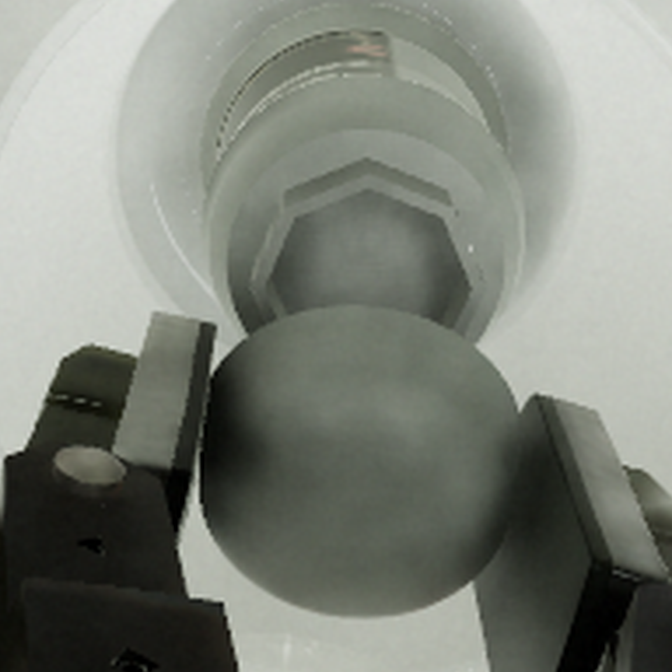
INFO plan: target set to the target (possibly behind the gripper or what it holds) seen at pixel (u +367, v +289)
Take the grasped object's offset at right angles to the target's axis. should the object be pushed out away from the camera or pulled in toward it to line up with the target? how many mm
pulled in toward the camera, 8.1 mm

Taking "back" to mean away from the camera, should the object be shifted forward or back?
forward

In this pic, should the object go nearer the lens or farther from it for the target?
Nearer

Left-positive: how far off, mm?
2.2 mm

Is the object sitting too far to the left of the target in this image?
Yes

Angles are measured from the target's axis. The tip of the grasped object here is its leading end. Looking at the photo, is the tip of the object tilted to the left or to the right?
To the right.

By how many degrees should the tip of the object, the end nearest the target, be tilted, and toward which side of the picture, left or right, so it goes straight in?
6° to the left

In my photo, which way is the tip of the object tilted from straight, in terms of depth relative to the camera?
Toward the camera

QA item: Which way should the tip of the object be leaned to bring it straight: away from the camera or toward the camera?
The tip should be leaned 18° away from the camera.
